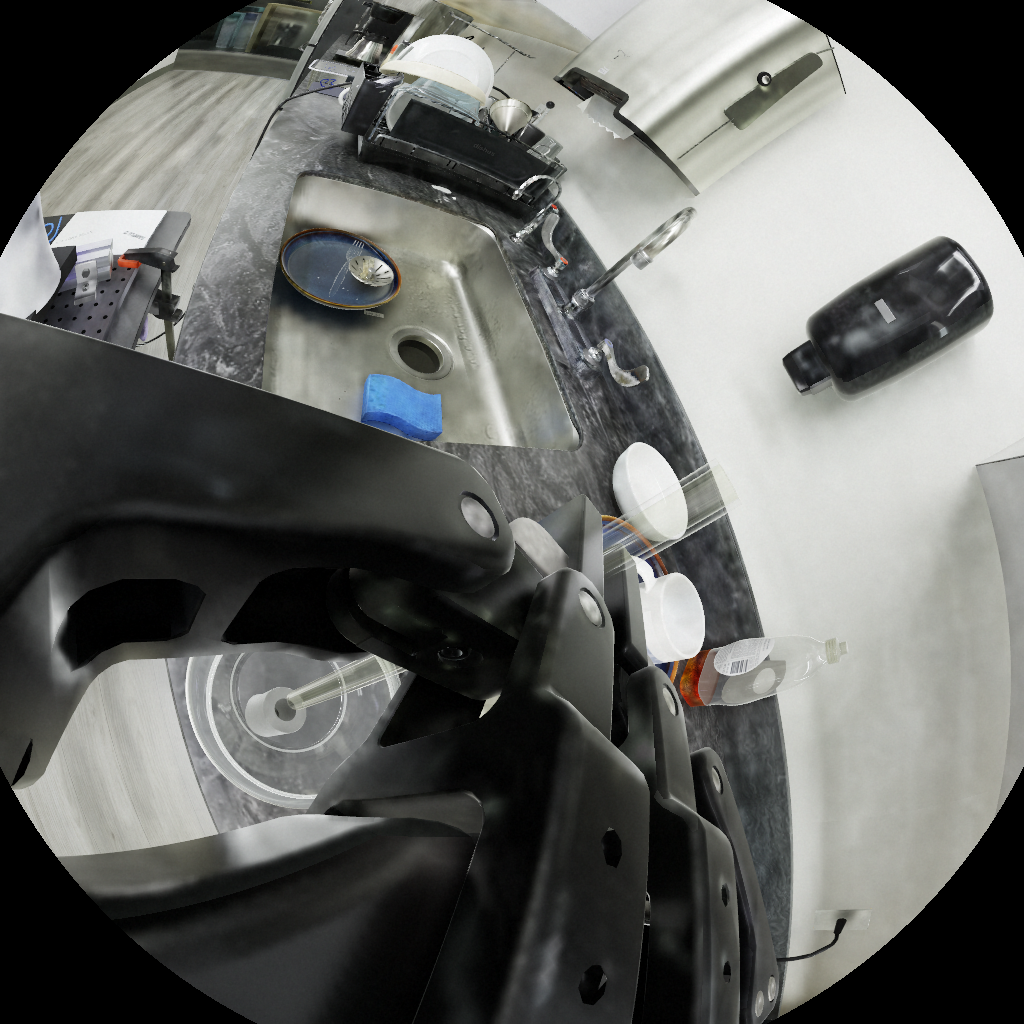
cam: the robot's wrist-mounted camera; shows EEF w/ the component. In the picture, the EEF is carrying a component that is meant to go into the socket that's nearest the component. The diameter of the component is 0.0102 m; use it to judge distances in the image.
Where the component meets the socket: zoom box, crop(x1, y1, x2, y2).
crop(250, 680, 350, 780)
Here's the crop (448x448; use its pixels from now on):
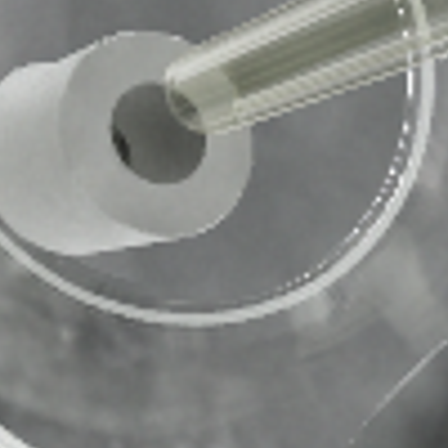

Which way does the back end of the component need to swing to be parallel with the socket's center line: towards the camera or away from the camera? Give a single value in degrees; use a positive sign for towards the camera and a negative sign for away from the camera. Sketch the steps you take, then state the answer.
If it were straight, the component would be seen about 23° from end-on
It's seen about 21° from end-on
Its back end leans 23 - 21 = 2° towards the camera, so its leading end points away from the camera
Final answer: -2

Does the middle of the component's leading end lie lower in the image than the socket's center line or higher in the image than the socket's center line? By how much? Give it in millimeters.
2.8 mm higher

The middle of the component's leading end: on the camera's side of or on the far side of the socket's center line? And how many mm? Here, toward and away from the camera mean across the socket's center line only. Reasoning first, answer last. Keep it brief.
Leading end at (203, 92), socket at (158, 133)
Gap along the axis ≈ 1.2 mm
Pushed straight in, it lands at (200, 93)
Its miss has a component of 54.2 px away from the camera
Scale that way ≈ 7.48 px/mm
Offset = 54.2 / 7.48 = 7.2 mm
Final answer: 7.2 mm to the far side

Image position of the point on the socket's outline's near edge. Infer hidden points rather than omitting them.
(114, 148)

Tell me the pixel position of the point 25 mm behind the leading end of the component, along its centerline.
(278, 62)

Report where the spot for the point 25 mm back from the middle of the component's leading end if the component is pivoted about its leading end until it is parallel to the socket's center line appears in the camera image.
(286, 61)
